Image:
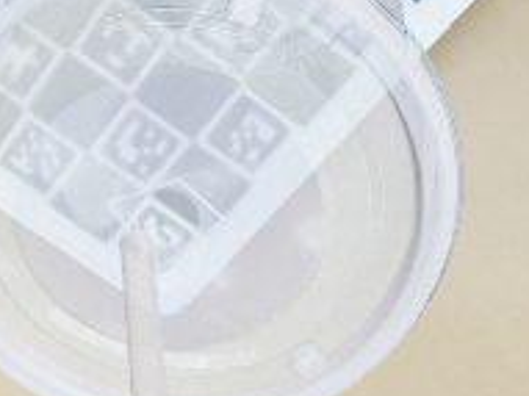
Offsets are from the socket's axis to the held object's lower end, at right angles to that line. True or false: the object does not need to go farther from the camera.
True

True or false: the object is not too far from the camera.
False

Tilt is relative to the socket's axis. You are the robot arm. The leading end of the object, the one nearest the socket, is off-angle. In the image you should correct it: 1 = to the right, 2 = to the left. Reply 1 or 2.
1

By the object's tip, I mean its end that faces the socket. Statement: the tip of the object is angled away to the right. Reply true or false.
false

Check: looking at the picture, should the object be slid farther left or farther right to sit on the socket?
Farther right
